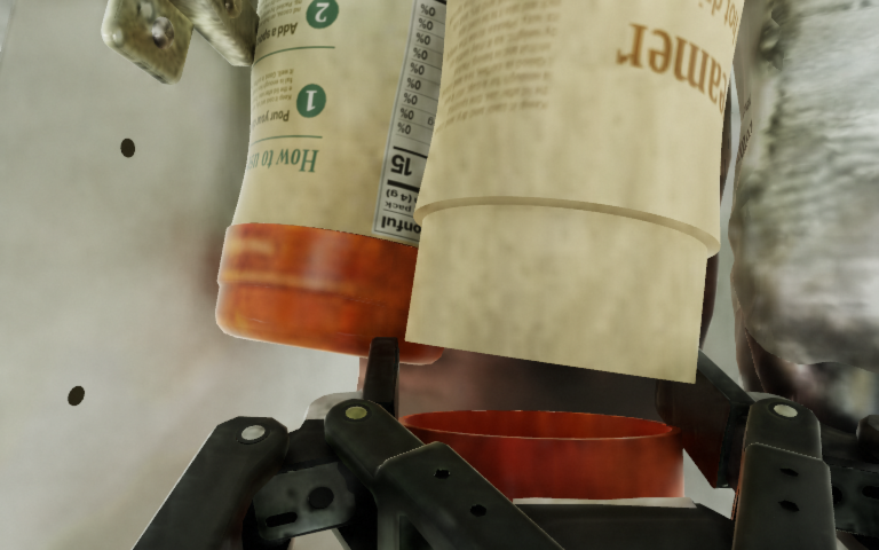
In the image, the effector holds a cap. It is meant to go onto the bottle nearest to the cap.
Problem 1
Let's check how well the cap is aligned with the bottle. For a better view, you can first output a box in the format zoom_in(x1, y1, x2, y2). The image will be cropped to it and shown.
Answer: zoom_in(320, 80, 790, 550)
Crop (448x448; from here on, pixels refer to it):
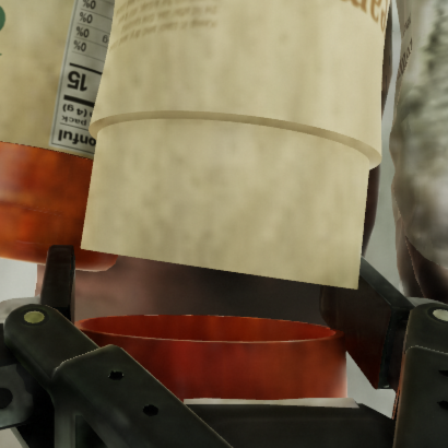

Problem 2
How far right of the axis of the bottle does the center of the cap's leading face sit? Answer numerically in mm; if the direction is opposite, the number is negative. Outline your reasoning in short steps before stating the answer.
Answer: Leading end at (203, 324), bottle at (214, 268)
Gap along the axis ≈ 16.2 mm
Pushed straight on, it lands at (210, 267)
Its miss has a component of 3.8 px left
Scale that way ≈ 3.77 px/mm
Offset = 3.8 / 3.77 = 1.0 mm
Answer: -1.0

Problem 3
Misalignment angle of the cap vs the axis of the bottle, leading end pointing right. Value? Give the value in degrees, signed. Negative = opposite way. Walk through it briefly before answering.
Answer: Leading end at (203, 324)
10 mm back along its center line: (203, 361)
If it were straight, that would be at (199, 361)
The difference has a component of 4.5 px right
At about 3.65 px/mm, that's 4.5 / 3.65 = 1.2 mm
Its rear end leans asin(1.2 / 10) = 7° that way, so its leading end points left
Answer: -7

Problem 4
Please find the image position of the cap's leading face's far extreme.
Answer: (205, 314)

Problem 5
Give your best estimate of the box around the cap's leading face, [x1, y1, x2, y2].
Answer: [71, 313, 344, 342]

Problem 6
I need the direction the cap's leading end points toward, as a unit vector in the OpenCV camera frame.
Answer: [0.02, -0.99, 0.14]

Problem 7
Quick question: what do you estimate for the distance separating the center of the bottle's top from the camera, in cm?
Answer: 14.8 cm

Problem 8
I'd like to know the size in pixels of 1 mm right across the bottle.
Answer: 4.0
